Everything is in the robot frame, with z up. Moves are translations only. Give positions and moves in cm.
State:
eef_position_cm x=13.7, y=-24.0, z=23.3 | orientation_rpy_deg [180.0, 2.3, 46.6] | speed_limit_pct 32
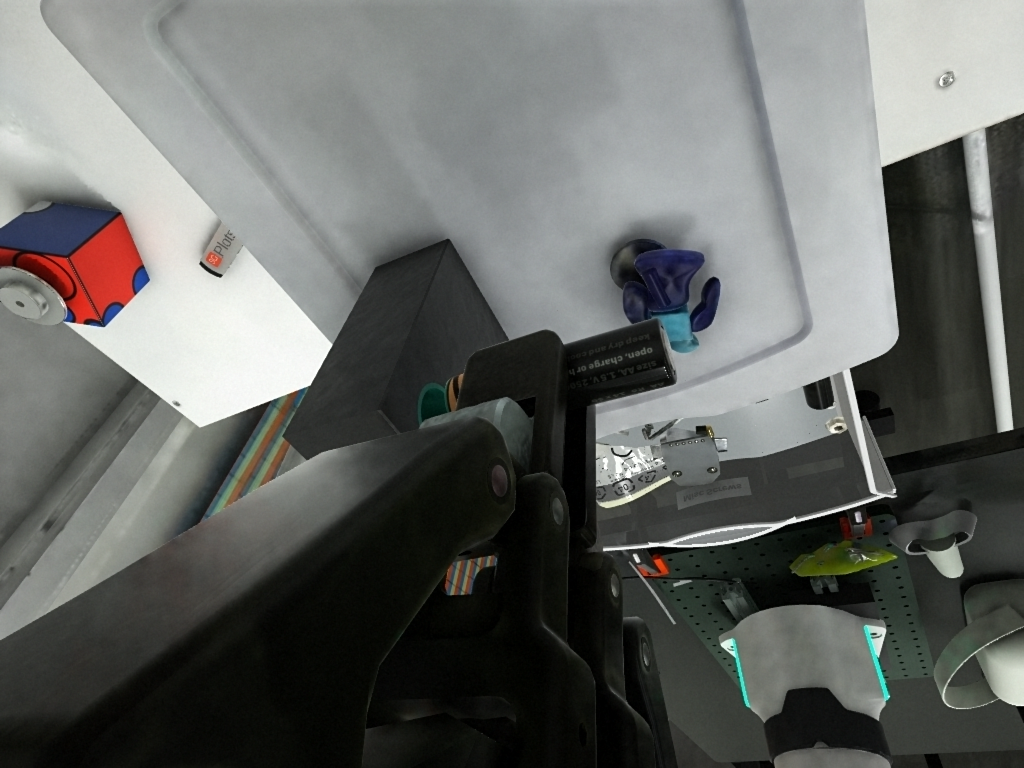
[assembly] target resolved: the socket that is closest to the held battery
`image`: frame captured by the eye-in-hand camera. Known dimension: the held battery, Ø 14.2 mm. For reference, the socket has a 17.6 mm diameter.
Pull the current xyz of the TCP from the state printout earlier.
x=13.7, y=-24.0, z=23.3
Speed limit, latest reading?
32%
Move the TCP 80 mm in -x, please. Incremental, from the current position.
x=-8.0, y=0.0, z=0.0
